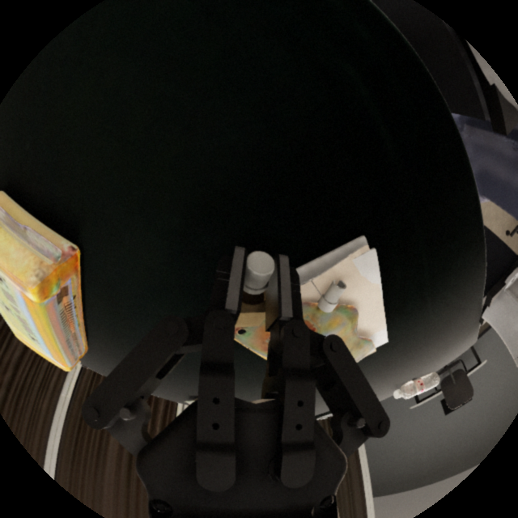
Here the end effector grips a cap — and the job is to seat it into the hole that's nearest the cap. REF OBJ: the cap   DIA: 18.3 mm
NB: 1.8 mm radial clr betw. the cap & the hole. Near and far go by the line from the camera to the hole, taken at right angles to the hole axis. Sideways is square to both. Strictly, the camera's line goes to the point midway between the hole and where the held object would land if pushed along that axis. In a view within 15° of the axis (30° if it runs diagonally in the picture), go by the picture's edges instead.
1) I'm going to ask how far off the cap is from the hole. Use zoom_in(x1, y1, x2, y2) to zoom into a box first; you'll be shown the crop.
zoom_in(180, 240, 280, 340)
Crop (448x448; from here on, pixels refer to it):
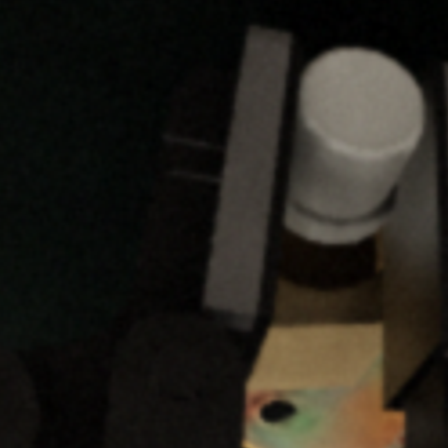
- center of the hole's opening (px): x=318, y=213
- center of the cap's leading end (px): x=328, y=180
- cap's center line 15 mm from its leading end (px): x=355, y=117
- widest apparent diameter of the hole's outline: 168 px
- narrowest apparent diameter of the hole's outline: 143 px
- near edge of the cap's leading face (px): x=300, y=238
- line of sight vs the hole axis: 31 degrees
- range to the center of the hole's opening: 12.2 cm
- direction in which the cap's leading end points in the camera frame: [-0.23, 0.57, 0.79]
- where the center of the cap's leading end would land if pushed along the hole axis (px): x=321, y=194
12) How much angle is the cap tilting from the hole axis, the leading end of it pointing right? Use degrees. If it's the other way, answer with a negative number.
1
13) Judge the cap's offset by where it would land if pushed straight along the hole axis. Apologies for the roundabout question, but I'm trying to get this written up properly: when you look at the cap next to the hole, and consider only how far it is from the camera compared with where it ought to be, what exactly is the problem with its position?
It's too far from the camera
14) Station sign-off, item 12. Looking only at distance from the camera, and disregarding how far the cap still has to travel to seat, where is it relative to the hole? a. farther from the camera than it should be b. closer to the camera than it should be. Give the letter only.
a
